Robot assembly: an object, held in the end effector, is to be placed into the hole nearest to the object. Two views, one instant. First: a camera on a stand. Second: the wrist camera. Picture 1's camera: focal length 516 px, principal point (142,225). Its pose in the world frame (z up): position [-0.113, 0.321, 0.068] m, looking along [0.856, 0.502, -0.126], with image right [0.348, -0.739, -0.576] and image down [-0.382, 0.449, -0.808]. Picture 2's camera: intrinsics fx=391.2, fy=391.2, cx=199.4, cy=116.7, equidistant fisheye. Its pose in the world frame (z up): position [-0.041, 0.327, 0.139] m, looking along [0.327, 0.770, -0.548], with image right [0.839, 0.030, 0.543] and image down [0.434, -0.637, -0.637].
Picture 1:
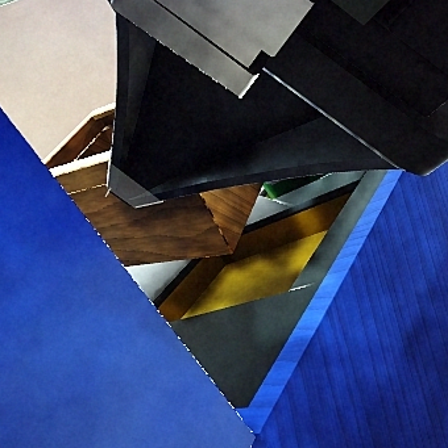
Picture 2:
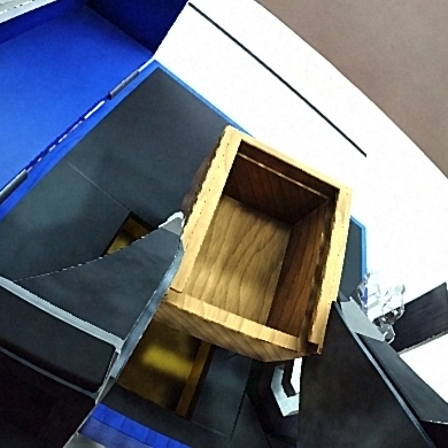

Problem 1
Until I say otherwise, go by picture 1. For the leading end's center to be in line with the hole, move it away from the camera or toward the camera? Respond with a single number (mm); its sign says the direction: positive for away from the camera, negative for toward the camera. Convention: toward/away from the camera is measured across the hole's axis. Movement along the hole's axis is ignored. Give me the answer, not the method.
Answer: -22.1
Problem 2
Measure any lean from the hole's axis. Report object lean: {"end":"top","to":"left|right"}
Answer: {"end":"top","to":"right"}
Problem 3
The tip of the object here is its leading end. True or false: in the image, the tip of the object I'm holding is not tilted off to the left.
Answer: False
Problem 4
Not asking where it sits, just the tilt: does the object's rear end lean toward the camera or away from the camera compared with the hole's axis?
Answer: toward
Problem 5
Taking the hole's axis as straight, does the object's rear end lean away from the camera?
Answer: no
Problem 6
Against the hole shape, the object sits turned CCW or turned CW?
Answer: CCW
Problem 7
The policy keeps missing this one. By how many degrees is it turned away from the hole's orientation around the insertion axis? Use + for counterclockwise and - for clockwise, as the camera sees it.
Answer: 5.6°
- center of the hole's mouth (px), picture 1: (238,259)
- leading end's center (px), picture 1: (177,215)
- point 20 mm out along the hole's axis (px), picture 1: (196,199)
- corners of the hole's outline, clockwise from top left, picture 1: (209,241), (360,179), (287,290), (124,333)
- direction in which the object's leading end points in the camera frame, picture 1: [0.47, 0.77, 0.43]
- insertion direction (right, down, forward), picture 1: [0.58, 0.81, 0.13]
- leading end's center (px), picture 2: (227,266)
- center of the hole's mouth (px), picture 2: (156,311)
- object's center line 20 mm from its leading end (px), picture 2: (252,249)
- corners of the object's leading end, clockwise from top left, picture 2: (193,175), (300,226), (264,362), (133,310)
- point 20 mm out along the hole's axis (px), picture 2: (188,292)
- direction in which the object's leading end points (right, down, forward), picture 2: [-0.31, 0.57, 0.76]
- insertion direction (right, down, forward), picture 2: [-0.54, 0.64, 0.55]
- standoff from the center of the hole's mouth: 16.1 mm
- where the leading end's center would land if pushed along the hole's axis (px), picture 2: (201,283)
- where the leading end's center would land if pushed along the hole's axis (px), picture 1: (206,256)
